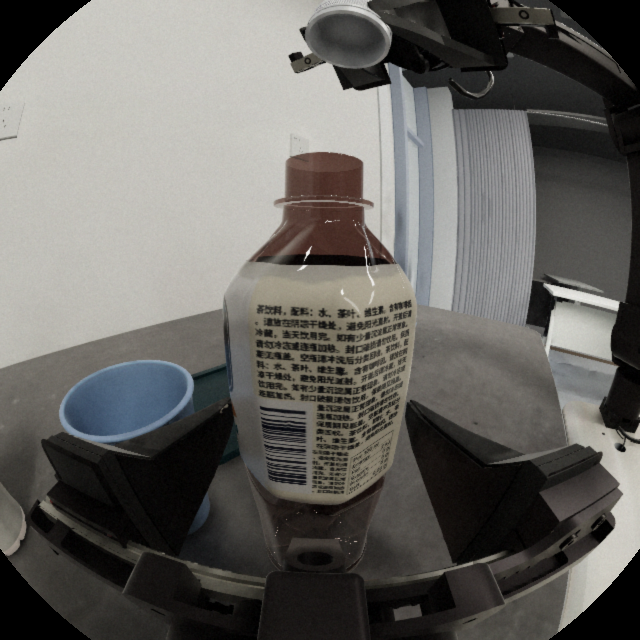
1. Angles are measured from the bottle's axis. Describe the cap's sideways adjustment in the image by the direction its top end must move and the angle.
Left, 10°
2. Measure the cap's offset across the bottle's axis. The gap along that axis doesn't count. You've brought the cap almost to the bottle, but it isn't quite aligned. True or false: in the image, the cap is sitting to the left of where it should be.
False
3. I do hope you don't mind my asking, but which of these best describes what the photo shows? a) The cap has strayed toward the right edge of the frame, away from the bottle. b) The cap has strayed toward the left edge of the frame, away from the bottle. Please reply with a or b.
a
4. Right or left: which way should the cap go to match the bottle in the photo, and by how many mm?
Left, 7 mm
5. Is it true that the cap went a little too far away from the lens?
No
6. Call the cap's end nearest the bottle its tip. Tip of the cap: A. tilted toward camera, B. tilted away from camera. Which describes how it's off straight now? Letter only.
A
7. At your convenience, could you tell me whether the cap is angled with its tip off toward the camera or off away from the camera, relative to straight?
Toward
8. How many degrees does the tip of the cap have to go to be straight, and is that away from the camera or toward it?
11°, away from the camera
